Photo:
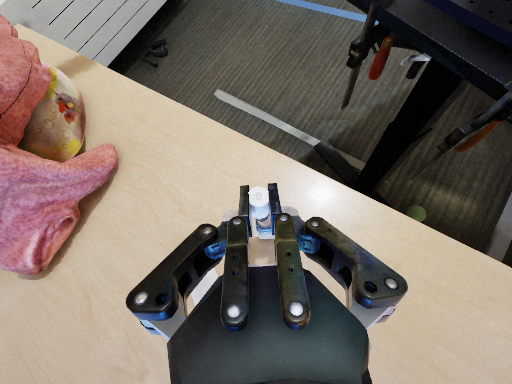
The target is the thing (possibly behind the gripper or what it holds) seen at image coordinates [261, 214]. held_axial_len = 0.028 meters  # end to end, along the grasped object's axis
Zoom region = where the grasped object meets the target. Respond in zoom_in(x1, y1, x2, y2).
zoom_in(220, 160, 320, 260)
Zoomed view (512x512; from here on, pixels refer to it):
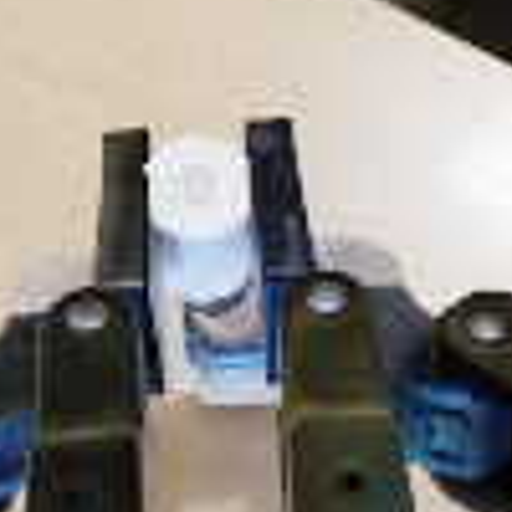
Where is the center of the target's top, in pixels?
[212, 277]
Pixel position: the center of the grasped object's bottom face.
[203, 249]
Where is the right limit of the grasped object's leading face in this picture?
[256, 250]
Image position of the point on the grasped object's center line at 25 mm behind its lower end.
[199, 192]
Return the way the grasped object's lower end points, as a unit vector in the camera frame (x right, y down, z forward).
[0.04, 0.41, 0.91]
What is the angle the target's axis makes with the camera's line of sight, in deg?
16 deg
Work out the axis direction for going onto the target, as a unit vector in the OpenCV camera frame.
[0.18, 0.31, 0.93]
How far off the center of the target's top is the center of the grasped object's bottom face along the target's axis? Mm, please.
Unclear at this size: about 0 to 14 mm. A closer look would help.
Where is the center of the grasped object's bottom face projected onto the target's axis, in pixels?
[207, 271]
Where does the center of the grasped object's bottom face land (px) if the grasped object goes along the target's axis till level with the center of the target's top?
[208, 257]
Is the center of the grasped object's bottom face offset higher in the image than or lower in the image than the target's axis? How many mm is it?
higher, 3.7 mm
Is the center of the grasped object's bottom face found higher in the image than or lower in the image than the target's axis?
higher
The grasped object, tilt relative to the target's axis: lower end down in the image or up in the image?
down
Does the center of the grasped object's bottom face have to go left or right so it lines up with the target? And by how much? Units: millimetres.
right, 0.7 mm
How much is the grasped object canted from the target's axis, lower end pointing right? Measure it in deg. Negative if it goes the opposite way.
-8
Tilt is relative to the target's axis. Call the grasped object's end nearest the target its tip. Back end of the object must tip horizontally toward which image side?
Left
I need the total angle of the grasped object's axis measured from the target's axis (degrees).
10 deg
